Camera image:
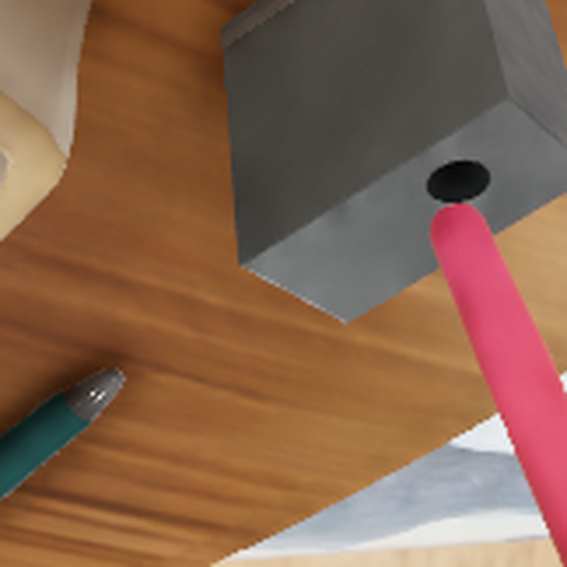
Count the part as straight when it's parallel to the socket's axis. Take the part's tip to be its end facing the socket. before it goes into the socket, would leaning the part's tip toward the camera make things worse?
no

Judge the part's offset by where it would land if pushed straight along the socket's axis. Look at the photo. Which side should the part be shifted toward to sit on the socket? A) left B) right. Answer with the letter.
B

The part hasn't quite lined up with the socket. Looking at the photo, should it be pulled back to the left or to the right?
It should be pulled back to the right.

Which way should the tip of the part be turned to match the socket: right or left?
Right

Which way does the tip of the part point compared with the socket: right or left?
Left

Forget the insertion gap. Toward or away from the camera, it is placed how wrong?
Too much toward the camera
